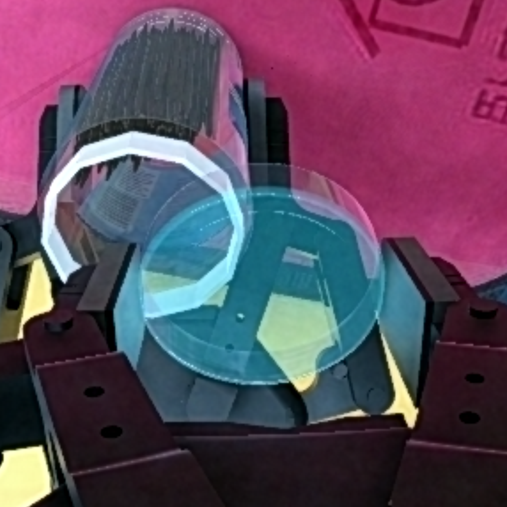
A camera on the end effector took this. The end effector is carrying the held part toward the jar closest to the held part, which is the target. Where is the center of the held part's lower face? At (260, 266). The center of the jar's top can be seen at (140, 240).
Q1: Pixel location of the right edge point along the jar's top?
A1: (242, 246)
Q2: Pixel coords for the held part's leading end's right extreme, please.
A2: (375, 271)
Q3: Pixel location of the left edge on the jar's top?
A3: (41, 232)
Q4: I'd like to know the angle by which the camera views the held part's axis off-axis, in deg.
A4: 36
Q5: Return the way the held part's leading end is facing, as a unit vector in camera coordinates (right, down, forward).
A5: [-0.02, -0.48, 0.88]
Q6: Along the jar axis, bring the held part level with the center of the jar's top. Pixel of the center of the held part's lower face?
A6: (259, 252)
